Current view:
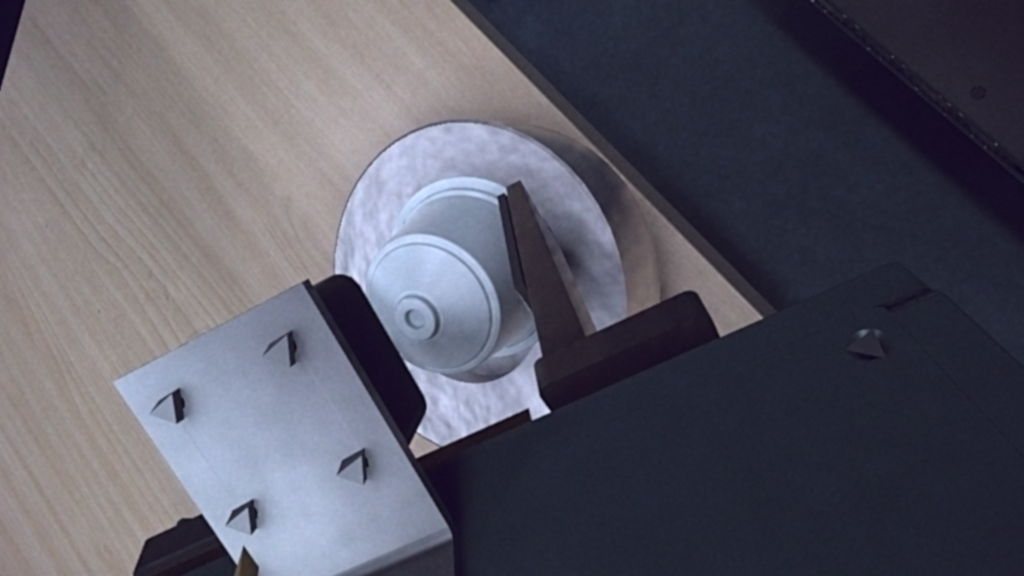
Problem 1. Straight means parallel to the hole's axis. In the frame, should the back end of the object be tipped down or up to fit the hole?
up
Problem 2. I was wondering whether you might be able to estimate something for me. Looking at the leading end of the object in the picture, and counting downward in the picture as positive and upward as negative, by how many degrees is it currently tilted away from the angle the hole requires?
-12°
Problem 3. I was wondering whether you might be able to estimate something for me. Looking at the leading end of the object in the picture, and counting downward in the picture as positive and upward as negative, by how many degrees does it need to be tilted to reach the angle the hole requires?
+12°
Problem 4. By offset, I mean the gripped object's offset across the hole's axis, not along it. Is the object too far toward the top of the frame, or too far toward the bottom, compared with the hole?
Too far toward the top
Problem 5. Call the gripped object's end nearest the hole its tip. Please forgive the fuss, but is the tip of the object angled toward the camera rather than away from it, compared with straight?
No
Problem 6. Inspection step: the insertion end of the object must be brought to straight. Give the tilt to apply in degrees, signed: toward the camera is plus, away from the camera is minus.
4°
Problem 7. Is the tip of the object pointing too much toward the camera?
No
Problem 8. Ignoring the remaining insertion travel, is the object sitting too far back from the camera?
No.
